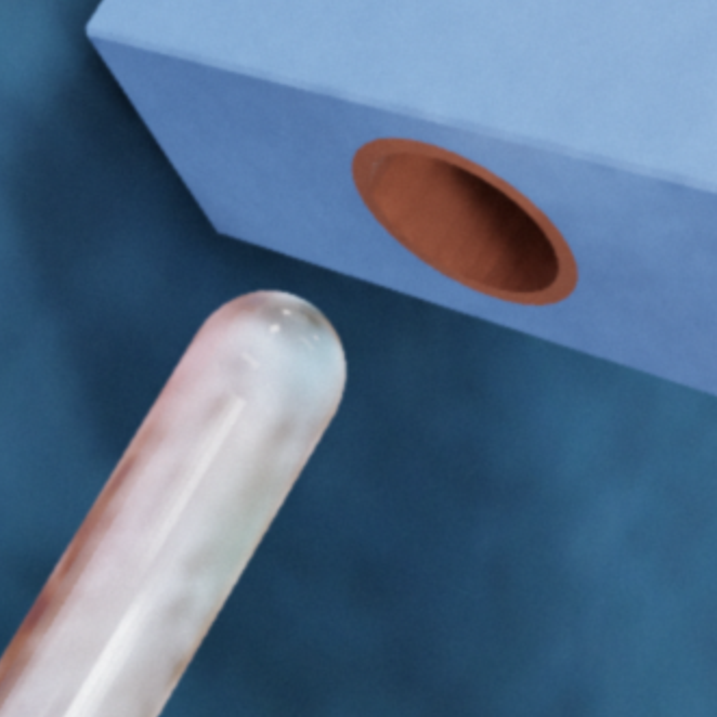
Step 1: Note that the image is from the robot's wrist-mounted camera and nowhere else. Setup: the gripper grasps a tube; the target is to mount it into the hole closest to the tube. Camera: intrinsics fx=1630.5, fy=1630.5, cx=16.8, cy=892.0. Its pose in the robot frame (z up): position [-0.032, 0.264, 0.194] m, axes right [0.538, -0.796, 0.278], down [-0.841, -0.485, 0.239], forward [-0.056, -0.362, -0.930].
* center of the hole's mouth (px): x=462, y=225
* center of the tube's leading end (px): x=302, y=311
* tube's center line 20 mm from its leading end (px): x=201, y=482
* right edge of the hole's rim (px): x=552, y=284
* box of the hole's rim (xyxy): [369, 152, 558, 292]
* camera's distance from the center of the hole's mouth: 17.5 cm
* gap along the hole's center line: 15.3 mm
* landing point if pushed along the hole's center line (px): x=390, y=173
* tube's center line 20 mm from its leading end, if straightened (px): x=189, y=489
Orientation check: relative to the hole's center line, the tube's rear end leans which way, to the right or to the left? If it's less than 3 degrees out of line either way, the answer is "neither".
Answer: neither
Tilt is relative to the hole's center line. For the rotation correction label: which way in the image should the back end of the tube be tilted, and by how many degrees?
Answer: Left, 2°
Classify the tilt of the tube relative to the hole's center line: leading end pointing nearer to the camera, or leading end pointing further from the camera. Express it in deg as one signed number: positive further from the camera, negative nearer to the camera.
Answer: +11
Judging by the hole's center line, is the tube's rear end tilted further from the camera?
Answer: no
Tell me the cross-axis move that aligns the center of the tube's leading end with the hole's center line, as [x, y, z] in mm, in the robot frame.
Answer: [0.0, -8.3, 2.1]
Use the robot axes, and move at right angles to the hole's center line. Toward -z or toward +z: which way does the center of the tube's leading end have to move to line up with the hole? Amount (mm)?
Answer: +z, 2.1 mm
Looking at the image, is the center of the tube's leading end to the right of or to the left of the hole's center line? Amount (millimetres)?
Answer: left, 8.5 mm
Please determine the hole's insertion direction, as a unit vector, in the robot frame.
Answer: [1.00, 0.00, 0.00]
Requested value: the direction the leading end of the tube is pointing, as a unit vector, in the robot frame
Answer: [0.98, -0.04, -0.20]
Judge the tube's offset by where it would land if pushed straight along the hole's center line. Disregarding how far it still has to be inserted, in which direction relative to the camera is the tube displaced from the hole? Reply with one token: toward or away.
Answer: toward
